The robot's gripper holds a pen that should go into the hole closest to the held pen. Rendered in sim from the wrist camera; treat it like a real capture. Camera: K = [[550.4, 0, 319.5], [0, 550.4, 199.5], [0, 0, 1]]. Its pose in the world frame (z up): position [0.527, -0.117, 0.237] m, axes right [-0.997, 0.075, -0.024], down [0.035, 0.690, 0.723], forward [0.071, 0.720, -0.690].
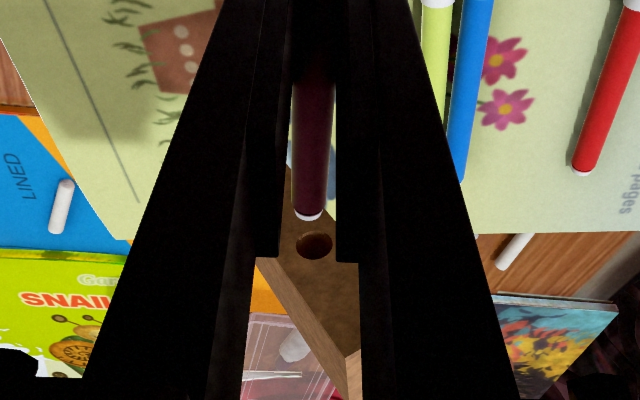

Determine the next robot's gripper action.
Swing the pen's back end 6° left and 6° away from the camera, pivoting on its leading end. Then slide it straight in.
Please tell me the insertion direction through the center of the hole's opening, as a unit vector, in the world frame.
[0.00, 1.00, 0.00]
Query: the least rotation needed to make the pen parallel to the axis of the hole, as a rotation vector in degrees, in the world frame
[5, 0, 7]
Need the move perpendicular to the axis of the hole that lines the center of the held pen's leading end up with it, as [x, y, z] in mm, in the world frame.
[-0.4, 0.0, -0.1]
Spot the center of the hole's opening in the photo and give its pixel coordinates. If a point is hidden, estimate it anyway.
(314,244)
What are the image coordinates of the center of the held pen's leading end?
(308,213)
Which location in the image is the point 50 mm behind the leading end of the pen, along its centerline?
(316,26)
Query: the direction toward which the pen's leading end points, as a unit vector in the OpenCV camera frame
[-0.04, 0.63, 0.78]
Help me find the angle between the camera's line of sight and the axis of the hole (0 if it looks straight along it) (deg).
39°
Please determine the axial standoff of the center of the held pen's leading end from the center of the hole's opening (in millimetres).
11.8 mm
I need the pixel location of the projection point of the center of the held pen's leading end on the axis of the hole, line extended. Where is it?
(310,213)
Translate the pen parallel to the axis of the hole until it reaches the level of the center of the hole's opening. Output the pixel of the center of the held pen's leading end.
(312,245)
